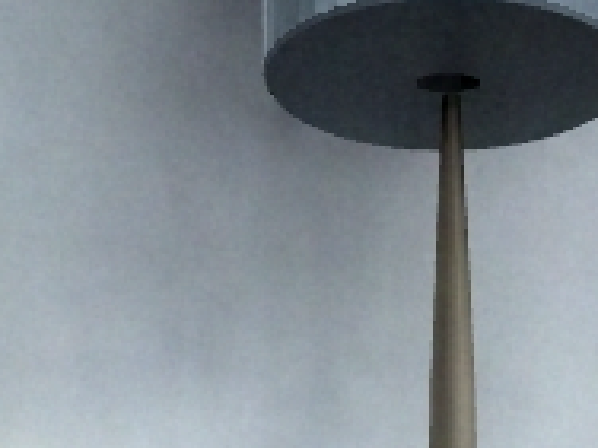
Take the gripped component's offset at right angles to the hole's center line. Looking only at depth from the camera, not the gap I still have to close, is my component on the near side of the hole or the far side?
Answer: It's on the far side.
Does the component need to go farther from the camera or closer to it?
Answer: Closer to the camera, by 2.9 mm.
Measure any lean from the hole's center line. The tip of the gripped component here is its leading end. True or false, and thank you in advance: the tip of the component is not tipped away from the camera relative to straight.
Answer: True
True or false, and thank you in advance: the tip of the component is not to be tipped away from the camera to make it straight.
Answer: False
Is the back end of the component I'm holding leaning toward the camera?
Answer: No.
